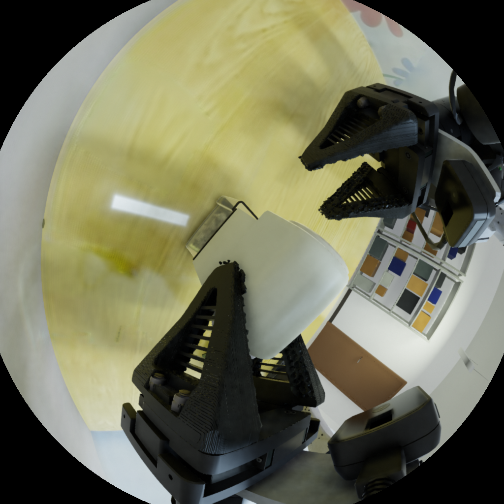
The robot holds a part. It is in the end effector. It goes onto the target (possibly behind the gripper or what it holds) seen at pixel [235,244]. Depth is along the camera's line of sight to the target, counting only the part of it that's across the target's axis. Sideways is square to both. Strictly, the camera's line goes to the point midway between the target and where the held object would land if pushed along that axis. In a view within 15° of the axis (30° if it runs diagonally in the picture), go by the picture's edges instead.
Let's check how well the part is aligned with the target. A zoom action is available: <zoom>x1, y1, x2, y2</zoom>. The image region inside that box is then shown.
<zoom>120, 90, 380, 350</zoom>
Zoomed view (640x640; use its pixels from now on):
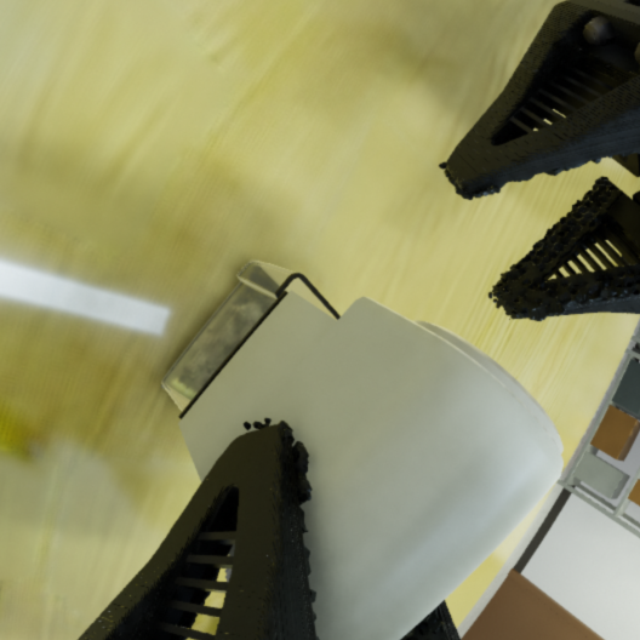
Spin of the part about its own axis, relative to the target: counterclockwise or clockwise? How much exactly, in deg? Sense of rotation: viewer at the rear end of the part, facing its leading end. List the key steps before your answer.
Across its leading end, its midline runs from (236, 454) to (338, 336)
Matched to the target, that would run from (234, 454) to (340, 337)
So it's rolled about 1° counterclockwise
So: 1 degree counterclockwise
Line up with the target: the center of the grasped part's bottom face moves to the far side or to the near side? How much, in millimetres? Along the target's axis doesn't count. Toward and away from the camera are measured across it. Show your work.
Leading end at (286, 396), target at (285, 380)
Gap along the axis ≈ 8.8 mm
Pushed straight on, it lands at (272, 384)
Its miss has a component of 7.0 px to the near side
Scale that way ≈ 2.37 px/mm
Offset = 7.0 / 2.37 = 3.0 mm
So: 3.0 mm to the far side
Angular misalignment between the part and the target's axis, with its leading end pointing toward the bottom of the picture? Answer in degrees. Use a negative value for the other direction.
-5
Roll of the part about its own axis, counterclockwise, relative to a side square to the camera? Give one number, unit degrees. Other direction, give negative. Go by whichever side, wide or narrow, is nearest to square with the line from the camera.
10
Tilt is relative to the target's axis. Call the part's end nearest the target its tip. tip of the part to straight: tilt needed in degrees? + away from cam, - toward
-6°
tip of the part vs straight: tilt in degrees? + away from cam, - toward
+6°
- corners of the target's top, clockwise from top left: (298, 267), (372, 351), (275, 472), (178, 416)
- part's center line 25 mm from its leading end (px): (322, 439)
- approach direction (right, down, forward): [-0.57, -0.43, 0.70]
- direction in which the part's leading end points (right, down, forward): [-0.45, -0.45, 0.77]
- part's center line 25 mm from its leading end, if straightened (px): (333, 436)
